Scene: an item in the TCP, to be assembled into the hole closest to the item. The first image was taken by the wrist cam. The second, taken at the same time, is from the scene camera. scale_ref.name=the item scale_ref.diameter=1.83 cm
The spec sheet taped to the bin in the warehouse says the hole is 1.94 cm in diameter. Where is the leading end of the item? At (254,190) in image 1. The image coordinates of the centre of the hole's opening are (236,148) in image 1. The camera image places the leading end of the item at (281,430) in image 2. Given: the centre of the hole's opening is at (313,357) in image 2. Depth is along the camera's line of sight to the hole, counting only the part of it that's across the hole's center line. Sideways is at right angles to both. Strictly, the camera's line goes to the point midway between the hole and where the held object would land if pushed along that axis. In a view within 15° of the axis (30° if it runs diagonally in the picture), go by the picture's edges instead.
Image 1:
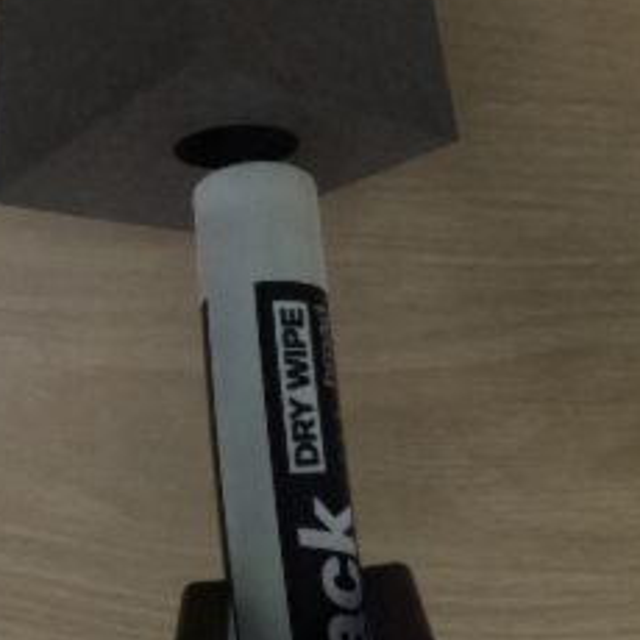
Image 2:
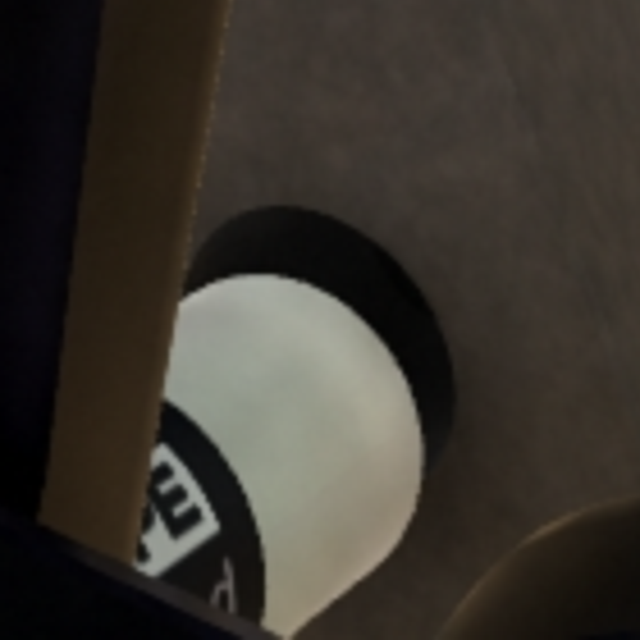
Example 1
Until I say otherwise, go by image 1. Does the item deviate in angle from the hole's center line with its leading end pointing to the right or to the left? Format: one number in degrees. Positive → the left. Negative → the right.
0
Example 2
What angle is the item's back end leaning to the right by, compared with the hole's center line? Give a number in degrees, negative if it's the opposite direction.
0
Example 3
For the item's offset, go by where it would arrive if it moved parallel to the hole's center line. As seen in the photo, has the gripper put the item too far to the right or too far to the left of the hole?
It has put it too far to the right.
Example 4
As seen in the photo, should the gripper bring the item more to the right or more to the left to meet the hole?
It should bring it more to the left.
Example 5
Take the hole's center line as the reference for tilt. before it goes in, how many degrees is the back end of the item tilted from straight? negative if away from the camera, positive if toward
+10°
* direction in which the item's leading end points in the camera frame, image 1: [-0.11, -0.85, 0.52]
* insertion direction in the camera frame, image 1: [-0.11, -0.93, 0.36]
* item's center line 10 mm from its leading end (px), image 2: (190,492)
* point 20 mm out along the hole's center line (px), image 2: (111,525)
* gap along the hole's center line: 7 mm
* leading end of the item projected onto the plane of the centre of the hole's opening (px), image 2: (343,376)
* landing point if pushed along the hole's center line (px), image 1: (250,147)
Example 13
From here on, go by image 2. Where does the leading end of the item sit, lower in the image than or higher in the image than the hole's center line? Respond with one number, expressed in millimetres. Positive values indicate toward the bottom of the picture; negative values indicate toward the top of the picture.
+2
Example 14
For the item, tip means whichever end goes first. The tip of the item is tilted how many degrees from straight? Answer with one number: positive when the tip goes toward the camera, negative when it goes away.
-10°
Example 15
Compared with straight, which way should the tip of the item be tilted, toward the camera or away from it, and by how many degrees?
Toward the camera, 10°
